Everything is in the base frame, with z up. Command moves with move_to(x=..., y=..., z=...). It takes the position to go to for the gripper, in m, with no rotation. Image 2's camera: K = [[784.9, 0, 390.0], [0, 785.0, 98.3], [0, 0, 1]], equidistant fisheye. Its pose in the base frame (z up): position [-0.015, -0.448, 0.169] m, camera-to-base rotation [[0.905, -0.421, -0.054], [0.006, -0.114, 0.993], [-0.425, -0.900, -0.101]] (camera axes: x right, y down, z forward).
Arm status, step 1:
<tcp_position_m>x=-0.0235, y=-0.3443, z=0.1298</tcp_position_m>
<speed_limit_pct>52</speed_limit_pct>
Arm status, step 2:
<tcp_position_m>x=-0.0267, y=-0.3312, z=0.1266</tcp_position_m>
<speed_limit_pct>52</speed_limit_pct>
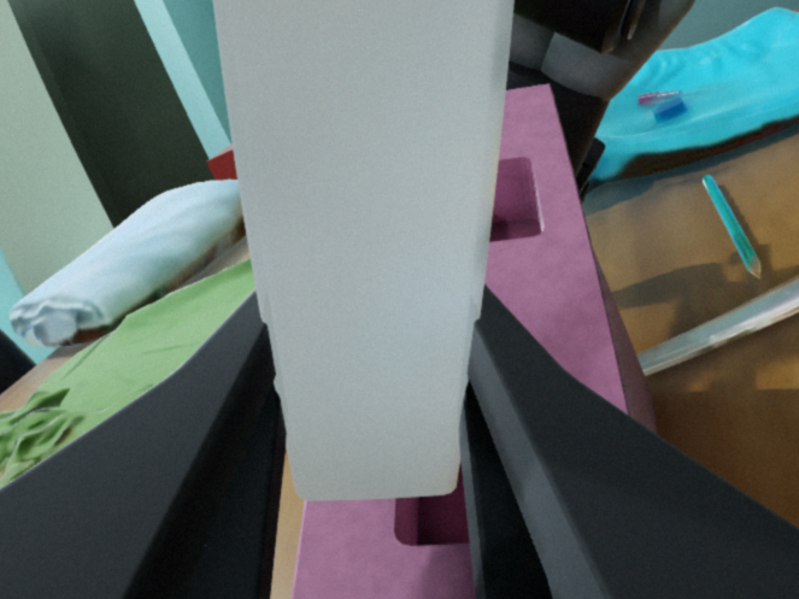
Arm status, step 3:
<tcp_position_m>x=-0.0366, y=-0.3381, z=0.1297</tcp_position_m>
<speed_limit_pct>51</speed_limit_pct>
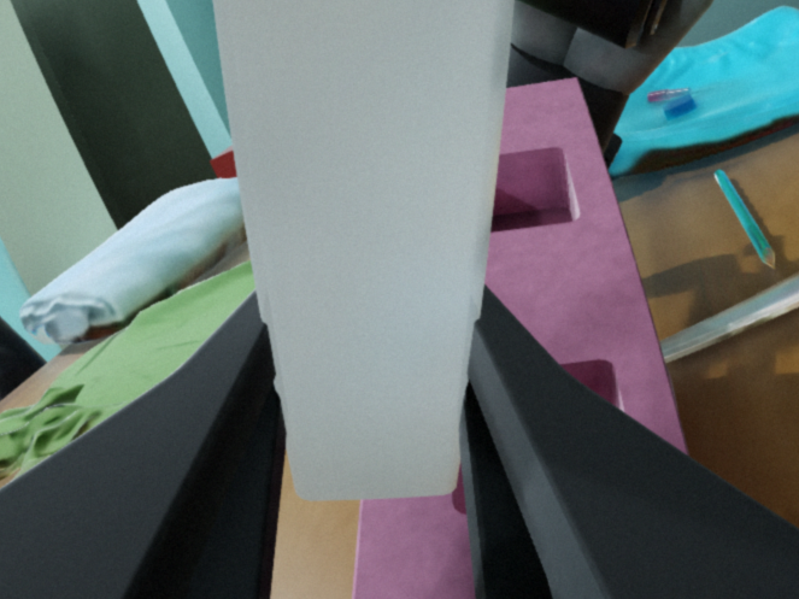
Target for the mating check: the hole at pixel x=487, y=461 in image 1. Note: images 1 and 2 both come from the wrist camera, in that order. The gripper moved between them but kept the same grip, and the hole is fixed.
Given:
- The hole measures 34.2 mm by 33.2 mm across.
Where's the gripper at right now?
x=-0.0366, y=-0.3381, z=0.1297
